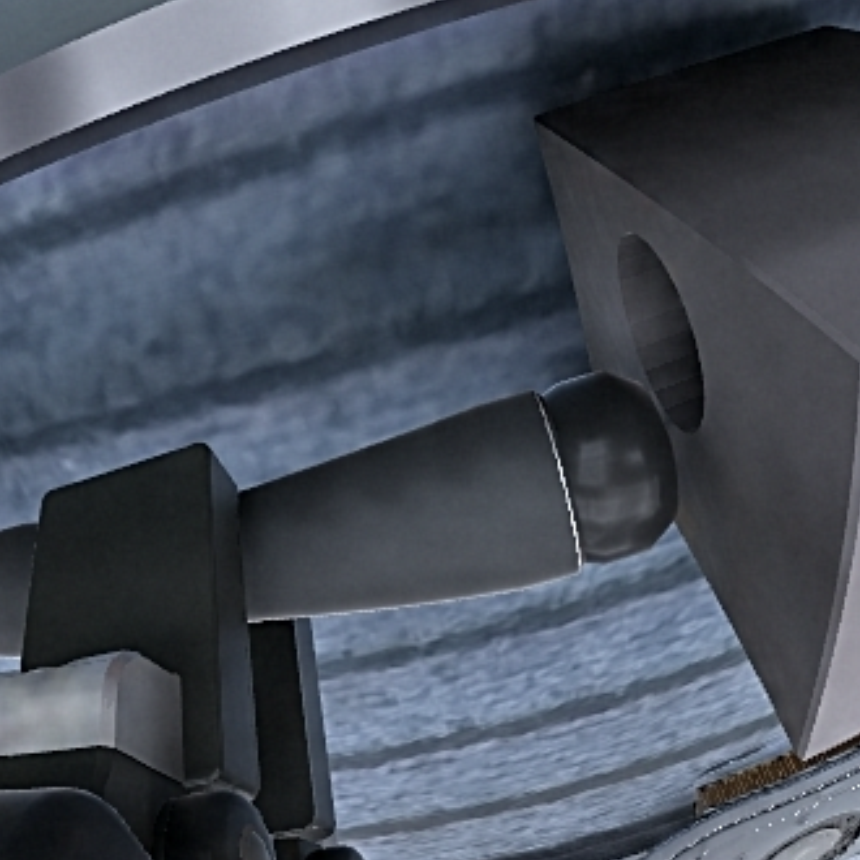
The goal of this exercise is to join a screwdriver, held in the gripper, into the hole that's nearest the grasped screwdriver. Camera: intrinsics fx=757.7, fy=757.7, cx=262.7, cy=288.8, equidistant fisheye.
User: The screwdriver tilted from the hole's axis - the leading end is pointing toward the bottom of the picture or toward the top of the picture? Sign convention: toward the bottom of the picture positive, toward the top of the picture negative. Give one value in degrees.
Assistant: 2
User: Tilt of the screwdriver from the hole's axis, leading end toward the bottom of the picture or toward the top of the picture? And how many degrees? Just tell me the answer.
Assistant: Down, 2°
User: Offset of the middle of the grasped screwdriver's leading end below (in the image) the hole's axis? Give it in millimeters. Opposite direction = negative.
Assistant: 12.2
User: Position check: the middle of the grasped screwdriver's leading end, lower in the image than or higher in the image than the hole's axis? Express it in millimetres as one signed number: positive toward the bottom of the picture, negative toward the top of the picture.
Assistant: 12.2
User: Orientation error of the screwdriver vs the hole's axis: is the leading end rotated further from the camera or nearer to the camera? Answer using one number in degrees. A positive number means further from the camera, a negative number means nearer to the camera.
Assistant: -3
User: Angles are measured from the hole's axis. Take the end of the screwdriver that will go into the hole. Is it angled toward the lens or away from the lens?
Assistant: Toward the lens
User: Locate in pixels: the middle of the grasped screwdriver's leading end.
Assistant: [667, 446]
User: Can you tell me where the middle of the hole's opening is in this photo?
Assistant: [658, 333]
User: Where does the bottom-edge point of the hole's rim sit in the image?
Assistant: [691, 434]
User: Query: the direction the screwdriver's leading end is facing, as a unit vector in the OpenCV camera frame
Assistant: [0.93, -0.29, -0.24]
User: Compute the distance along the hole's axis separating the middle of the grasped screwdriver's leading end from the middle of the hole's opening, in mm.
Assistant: 3.2 mm
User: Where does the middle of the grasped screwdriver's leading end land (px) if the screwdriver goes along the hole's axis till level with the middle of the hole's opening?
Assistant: [693, 436]
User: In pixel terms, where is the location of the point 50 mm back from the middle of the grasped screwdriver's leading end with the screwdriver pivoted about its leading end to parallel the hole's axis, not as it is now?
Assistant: [242, 576]
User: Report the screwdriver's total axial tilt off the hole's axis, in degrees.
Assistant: 4°
